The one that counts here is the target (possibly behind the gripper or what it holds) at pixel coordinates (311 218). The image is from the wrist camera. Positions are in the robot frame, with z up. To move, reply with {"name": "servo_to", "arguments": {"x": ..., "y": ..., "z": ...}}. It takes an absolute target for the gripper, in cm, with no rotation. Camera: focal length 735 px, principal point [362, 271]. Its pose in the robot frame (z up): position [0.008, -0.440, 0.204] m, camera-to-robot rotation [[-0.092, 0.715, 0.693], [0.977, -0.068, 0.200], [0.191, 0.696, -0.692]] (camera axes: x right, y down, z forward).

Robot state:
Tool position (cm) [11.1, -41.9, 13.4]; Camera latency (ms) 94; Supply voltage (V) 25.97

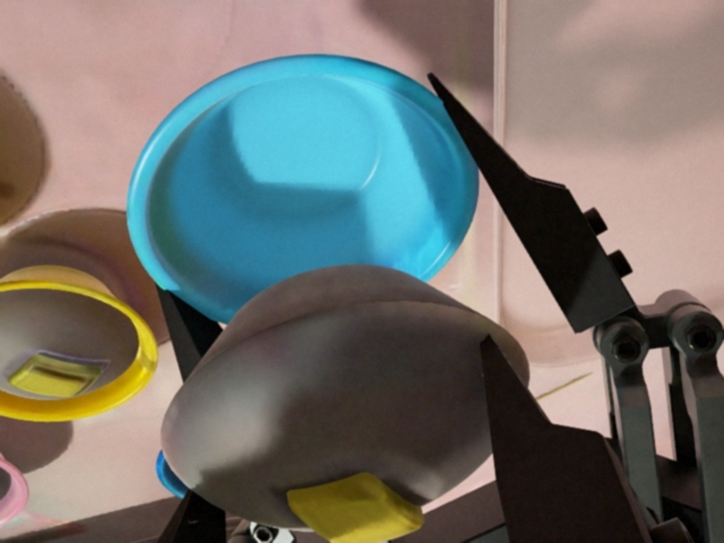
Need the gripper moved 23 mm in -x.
{"name": "servo_to", "arguments": {"x": 8.8, "y": -41.9, "z": 13.4}}

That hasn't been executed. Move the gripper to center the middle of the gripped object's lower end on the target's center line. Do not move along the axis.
{"name": "servo_to", "arguments": {"x": 11.1, "y": -41.8, "z": 13.4}}
